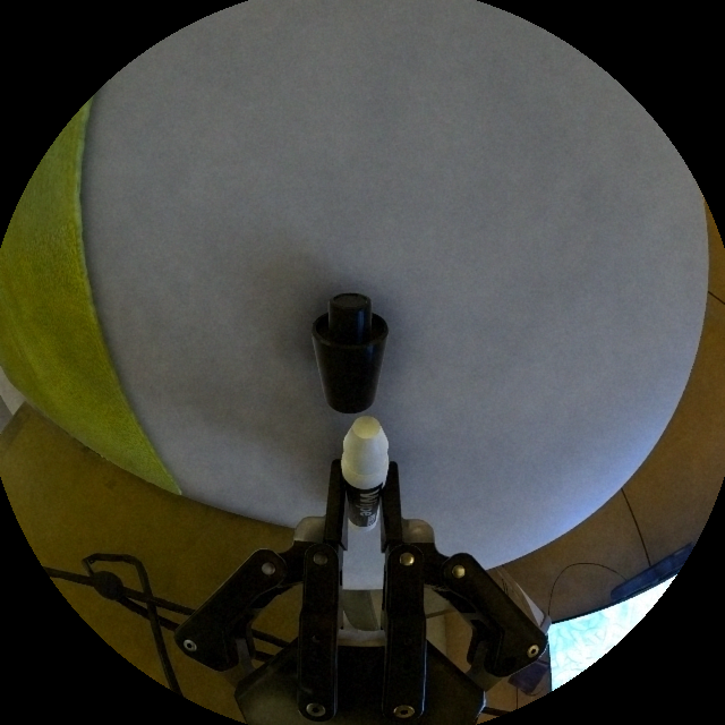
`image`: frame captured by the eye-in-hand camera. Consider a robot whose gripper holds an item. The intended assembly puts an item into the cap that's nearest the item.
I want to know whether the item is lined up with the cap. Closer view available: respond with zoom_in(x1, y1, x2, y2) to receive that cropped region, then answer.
zoom_in(260, 340, 460, 540)
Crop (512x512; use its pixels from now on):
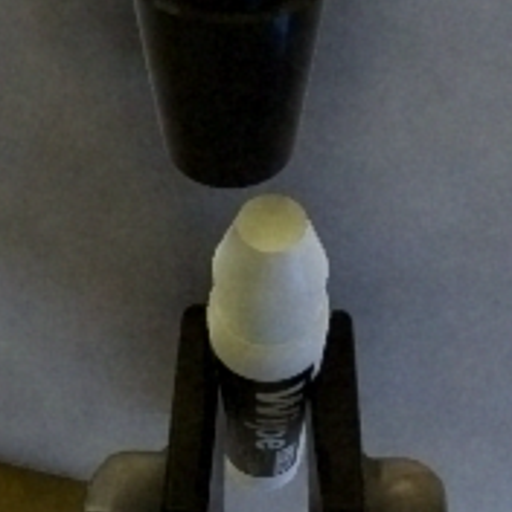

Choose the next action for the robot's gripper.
Swing the item's tail end 4° closer to the camera, pivoting on its leading end. Move the item 5.1 mm left and 8.1 mm farther from the camera. Then push it straight in.
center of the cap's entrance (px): (230, 139)
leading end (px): (272, 222)
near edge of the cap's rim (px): (227, 186)
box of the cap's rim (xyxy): [166, 98, 292, 186]
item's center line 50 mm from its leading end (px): (265, 378)
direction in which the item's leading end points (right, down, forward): [0.01, -0.75, -0.67]
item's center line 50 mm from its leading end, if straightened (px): (259, 397)
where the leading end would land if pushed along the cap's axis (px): (274, 193)
